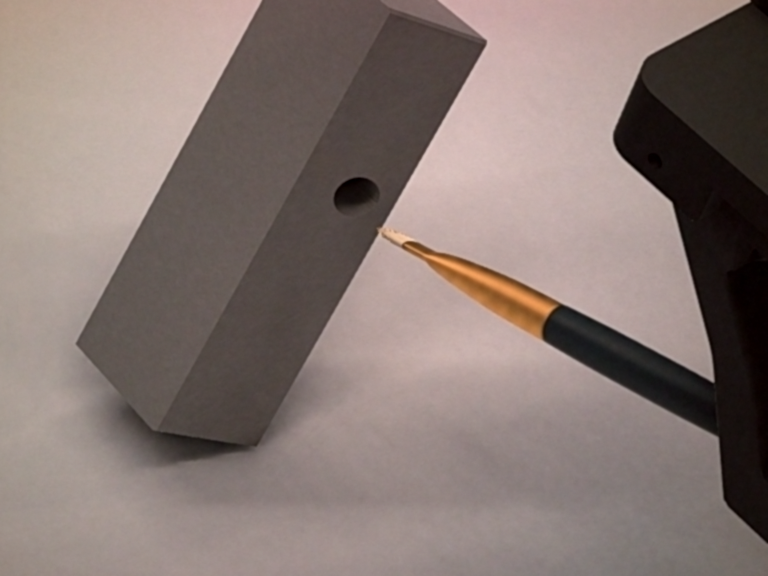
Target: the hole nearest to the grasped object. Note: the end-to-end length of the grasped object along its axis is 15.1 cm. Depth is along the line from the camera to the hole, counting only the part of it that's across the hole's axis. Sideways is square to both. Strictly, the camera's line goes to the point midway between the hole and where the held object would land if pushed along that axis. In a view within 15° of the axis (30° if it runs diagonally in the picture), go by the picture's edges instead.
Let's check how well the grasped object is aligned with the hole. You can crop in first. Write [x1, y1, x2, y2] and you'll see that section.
[260, 130, 490, 360]
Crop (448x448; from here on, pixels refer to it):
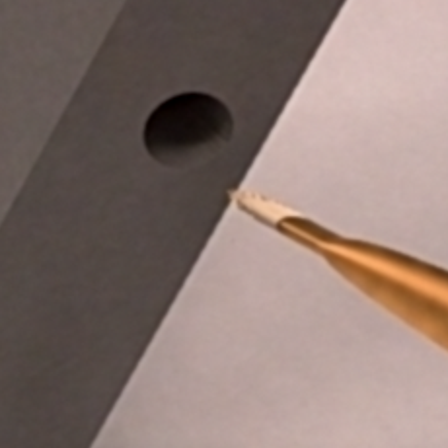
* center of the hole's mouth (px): (188, 130)
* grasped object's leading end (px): (234, 194)
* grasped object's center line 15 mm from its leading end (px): (351, 257)
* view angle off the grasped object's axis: 55 degrees
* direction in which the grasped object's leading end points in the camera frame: [-0.72, -0.40, 0.56]
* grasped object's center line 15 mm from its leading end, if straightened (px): (325, 278)
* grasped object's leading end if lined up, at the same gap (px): (264, 200)
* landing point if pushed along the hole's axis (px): (158, 123)
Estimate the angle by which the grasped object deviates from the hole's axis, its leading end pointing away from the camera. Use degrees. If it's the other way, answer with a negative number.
-5
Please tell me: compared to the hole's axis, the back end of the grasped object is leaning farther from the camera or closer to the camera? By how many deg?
5 degrees farther
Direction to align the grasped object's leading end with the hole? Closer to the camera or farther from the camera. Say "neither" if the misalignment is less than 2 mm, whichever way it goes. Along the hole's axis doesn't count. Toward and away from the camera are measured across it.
farther
